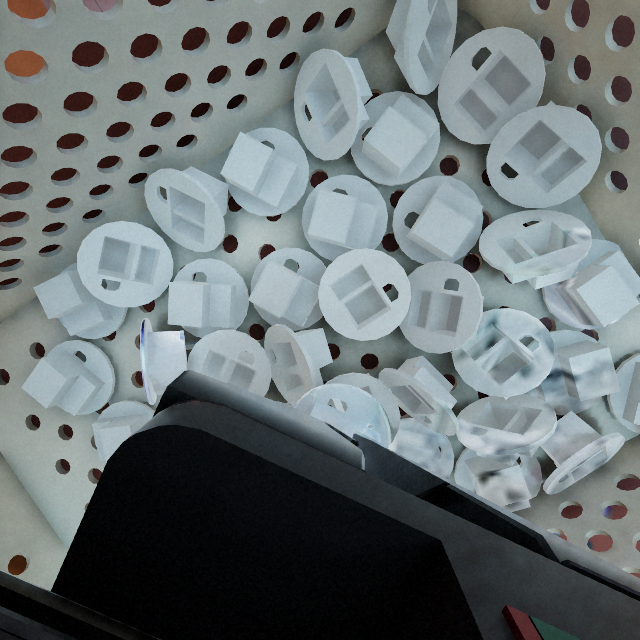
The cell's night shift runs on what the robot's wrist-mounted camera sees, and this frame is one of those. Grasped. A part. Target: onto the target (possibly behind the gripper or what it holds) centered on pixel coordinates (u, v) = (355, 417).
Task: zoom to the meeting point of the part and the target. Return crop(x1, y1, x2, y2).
crop(240, 290, 440, 490)
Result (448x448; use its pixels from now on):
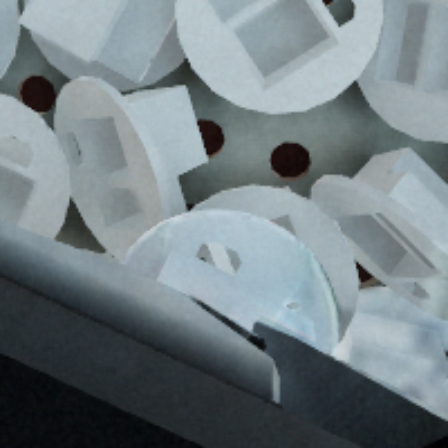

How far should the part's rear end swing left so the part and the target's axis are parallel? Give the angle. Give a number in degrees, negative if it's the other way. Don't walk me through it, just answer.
-1
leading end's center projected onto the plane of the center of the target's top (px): (226, 270)
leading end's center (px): (221, 314)

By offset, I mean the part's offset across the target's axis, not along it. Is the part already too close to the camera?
Yes
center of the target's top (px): (257, 285)

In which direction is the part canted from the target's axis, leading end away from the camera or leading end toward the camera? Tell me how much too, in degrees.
4° toward

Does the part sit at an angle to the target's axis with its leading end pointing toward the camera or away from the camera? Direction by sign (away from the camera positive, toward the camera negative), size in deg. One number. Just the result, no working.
-4
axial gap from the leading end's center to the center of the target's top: 18.4 mm
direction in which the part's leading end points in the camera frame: [0.12, -0.18, 0.98]
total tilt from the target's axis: 4°
